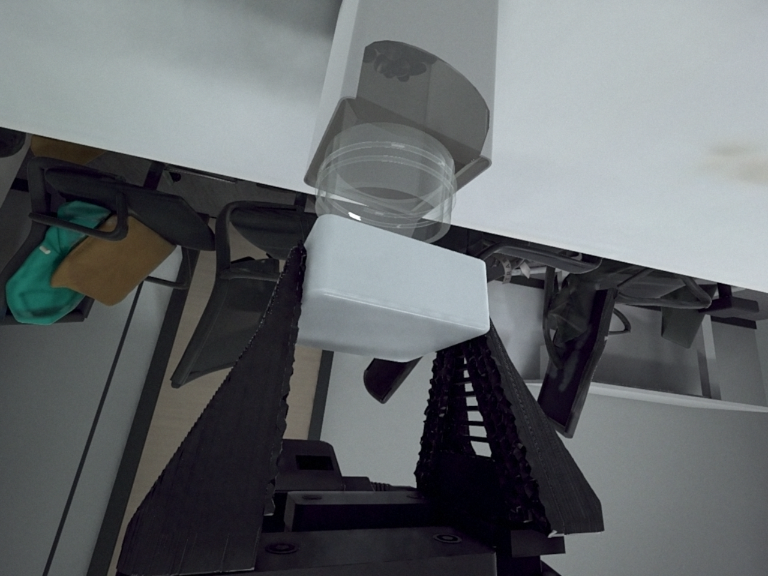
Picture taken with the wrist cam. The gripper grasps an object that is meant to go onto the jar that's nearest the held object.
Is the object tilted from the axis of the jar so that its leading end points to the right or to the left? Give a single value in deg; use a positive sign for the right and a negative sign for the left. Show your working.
Leading end at (375, 275)
20 mm back along its center line: (372, 325)
If it were straight, that would be at (368, 327)
The difference has a component of 3.2 px to the right
At about 2.78 px/mm, that's 3.2 / 2.78 = 1.2 mm
Its back end leans asin(1.2 / 20) = 3° that way, so its leading end points to the left
=> -3
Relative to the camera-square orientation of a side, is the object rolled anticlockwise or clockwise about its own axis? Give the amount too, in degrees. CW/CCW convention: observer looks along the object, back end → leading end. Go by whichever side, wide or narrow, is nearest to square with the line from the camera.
22° clockwise
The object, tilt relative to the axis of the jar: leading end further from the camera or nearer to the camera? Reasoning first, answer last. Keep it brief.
If it were straight, the object would be seen about 72° from end-on
It's seen about 64° from end-on
Its back end leans 72 - 64 = 8° nearer to the camera, so its leading end points further from the camera
=> further
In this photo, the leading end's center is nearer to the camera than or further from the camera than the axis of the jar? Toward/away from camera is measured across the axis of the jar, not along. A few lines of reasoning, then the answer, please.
Leading end at (375, 275), jar at (382, 220)
Gap along the axis ≈ 21.3 mm
Pushed straight on, it lands at (382, 224)
Its miss has a component of 3.8 px further from the camera
Scale that way ≈ 1.16 px/mm
Offset = 3.8 / 1.16 = 3.3 mm
=> further
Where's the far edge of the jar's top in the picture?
(379, 246)
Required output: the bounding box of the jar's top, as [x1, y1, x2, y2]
[315, 181, 450, 247]
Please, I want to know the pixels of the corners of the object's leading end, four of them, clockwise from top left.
(321, 209), (490, 262), (407, 312), (282, 285)
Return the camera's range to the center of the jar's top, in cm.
13.9 cm
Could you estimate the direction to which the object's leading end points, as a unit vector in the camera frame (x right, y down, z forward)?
[0.05, -0.91, 0.41]
